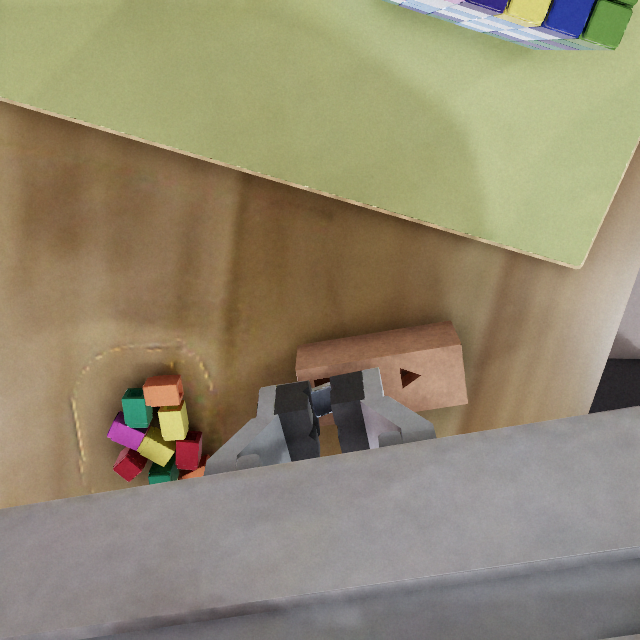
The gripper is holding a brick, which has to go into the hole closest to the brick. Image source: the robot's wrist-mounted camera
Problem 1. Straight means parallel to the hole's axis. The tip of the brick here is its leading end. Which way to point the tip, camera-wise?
Toward the camera.
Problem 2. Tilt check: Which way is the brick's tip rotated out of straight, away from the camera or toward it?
The tip is rotated 20° away from the camera.
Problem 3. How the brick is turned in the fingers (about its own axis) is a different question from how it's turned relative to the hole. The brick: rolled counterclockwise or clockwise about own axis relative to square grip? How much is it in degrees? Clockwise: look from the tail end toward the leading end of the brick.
counterclockwise, 11°
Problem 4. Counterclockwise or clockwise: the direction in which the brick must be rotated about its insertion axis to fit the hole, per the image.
clockwise
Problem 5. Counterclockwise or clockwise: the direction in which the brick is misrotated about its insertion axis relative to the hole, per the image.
counterclockwise
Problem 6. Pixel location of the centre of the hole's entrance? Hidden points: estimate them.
x=326, y=390
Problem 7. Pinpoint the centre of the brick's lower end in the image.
x=326, y=396
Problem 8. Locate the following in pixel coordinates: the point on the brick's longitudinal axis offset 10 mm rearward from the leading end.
x=324, y=401
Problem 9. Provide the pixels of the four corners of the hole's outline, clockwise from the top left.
x=311, y=380, x=337, y=376, x=342, y=399, x=316, y=403
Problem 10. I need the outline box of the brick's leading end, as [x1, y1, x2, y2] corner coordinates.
[310, 380, 342, 412]
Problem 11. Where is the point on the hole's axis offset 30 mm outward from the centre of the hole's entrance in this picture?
x=327, y=441
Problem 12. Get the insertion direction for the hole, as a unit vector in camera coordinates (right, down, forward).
[0.01, -0.37, 0.93]
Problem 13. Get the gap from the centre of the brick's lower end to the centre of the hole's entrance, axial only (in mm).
4.0 mm
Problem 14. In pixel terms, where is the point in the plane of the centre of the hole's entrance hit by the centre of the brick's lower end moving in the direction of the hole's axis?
x=326, y=390
